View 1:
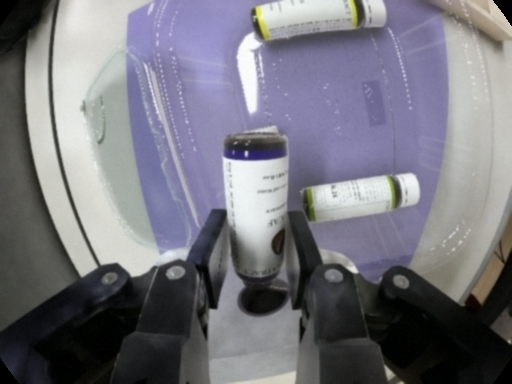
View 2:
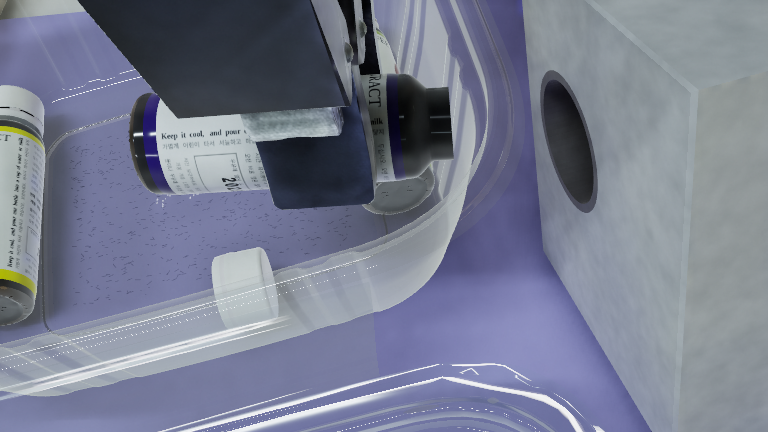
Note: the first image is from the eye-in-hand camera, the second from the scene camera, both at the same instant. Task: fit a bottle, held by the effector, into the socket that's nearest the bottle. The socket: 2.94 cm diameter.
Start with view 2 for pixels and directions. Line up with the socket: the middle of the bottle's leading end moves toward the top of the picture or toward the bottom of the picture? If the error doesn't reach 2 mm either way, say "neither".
Down
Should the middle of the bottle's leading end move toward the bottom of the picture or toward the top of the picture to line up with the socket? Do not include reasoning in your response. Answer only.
Down
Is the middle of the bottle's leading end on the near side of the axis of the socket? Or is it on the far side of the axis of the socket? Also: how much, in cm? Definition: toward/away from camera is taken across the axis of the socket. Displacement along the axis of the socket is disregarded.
0.48 cm to the near side
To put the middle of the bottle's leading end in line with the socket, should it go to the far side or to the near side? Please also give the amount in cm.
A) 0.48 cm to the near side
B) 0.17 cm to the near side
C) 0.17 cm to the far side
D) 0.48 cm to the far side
D
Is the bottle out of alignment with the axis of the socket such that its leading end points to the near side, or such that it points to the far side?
Near side
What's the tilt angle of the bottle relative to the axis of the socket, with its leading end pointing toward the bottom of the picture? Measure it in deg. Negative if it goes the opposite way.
12
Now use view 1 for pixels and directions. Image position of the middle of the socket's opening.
[263, 295]
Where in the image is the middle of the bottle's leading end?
[258, 278]
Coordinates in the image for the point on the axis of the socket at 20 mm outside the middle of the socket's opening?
[254, 272]
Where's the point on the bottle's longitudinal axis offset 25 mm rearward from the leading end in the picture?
[257, 239]
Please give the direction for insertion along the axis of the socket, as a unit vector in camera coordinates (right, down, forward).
[0.26, 0.91, 0.32]
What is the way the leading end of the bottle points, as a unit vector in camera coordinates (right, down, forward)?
[0.02, 0.92, 0.39]
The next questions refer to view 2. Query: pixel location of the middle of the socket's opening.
[567, 142]
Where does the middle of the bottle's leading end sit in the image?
[451, 123]
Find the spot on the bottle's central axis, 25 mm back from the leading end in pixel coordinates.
[339, 131]
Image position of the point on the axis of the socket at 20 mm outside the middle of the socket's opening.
[483, 165]
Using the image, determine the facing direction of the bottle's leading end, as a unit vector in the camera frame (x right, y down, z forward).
[0.99, -0.06, -0.08]
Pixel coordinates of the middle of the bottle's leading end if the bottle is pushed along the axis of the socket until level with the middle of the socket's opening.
[561, 93]
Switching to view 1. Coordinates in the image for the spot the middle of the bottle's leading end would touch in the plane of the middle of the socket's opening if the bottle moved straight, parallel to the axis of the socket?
[269, 308]
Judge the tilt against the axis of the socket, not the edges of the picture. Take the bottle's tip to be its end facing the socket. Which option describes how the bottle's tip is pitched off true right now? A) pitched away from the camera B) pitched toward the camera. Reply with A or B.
A
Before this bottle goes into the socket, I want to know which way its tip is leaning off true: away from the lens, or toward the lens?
Away from the lens
